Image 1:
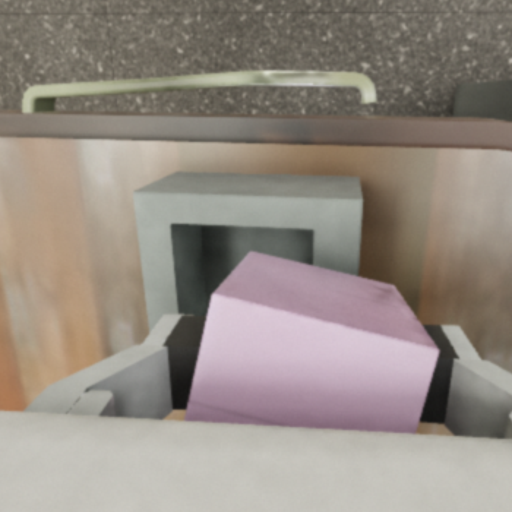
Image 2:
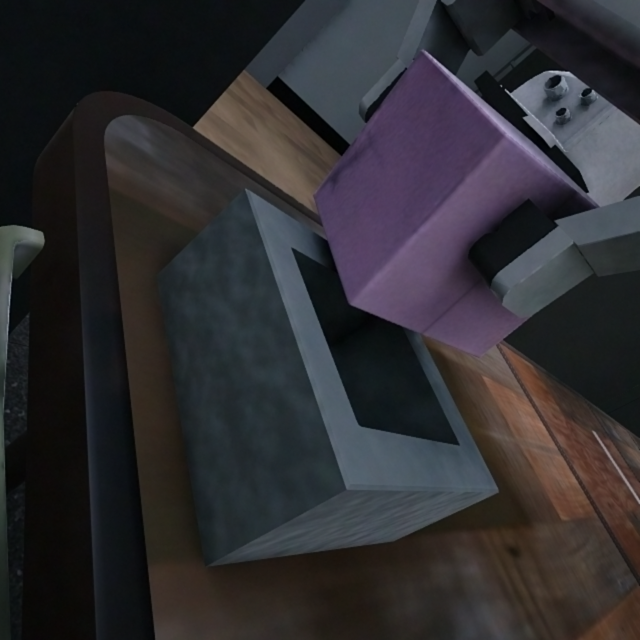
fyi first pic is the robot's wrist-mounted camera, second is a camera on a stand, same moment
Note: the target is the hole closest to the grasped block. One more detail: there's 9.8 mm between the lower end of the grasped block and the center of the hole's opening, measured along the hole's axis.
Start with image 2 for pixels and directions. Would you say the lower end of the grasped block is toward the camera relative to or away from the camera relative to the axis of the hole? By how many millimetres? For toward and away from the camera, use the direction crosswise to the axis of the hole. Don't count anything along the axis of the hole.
Away, 21 mm

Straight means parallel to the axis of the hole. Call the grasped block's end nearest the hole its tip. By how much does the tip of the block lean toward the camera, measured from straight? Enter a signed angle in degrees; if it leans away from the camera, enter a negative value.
-7.8°

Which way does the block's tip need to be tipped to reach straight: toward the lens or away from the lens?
Toward the lens, by 7.8°.

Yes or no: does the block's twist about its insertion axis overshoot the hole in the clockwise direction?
Yes

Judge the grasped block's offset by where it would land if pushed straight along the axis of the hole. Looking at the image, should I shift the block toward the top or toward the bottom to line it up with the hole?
Shift it toward the bottom of the image.

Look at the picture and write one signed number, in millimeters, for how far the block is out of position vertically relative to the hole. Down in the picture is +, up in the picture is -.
-15 mm

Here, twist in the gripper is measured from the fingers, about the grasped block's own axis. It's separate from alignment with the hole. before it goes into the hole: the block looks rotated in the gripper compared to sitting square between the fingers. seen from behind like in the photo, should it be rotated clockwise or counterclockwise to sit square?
counterclockwise

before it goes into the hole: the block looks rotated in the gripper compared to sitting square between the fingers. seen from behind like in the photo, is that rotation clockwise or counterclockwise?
clockwise

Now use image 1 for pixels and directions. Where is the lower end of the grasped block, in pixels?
[304, 337]

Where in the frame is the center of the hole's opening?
[242, 292]

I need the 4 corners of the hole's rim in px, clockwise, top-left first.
[169, 222], [313, 229], [311, 358], [181, 347]

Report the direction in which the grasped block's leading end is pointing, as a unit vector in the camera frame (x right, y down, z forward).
[0.06, -0.10, 0.99]

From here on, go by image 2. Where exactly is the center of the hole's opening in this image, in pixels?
[379, 350]

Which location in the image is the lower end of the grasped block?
[393, 275]

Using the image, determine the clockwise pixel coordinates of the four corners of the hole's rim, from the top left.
[290, 246], [391, 304], [460, 446], [358, 426]

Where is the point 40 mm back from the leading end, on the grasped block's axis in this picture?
[494, 167]

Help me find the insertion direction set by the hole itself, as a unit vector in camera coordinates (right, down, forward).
[-0.73, 0.55, 0.40]

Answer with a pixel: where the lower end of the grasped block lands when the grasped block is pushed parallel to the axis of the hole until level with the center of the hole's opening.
[367, 294]

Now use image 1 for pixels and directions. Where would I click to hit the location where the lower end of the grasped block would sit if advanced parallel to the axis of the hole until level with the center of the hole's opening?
[307, 321]
